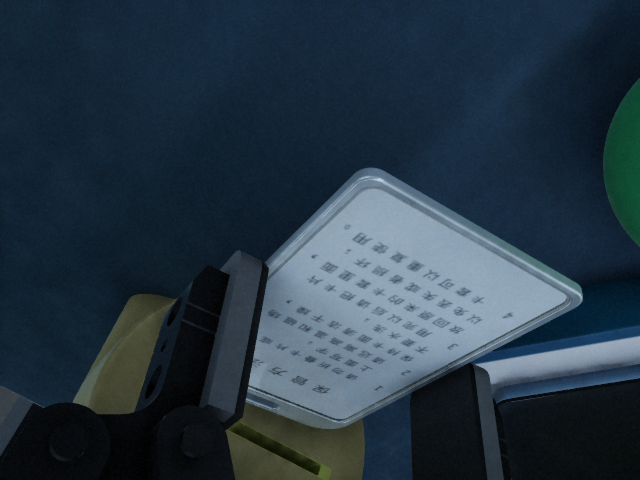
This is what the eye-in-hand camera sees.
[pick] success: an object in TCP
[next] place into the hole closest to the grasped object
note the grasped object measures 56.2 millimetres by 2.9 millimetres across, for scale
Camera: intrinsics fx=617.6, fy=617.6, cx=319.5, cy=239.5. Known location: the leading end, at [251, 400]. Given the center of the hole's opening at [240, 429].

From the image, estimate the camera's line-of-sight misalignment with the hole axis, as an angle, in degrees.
24
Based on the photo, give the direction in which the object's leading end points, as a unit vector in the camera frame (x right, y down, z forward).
[-0.54, 0.50, 0.68]
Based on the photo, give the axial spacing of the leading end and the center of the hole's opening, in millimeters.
7.7
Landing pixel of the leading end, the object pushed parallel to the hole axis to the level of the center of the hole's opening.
[241, 404]
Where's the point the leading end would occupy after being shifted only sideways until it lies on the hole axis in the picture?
[251, 425]
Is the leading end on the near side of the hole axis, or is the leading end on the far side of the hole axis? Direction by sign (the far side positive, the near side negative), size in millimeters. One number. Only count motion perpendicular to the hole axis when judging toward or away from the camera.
2.9
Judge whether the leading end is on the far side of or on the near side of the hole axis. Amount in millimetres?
2.9 mm to the far side
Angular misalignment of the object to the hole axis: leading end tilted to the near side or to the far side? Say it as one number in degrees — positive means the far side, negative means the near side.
-7
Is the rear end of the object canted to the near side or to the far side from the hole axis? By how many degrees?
7° to the far side
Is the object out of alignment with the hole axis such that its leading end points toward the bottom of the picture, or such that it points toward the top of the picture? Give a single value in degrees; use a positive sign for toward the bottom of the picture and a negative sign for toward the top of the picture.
5
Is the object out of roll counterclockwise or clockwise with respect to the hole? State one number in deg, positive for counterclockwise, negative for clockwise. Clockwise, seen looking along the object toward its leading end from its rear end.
8
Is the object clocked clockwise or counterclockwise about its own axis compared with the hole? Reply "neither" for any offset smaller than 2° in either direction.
counterclockwise
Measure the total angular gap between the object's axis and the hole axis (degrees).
9
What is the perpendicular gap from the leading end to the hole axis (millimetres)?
7.2
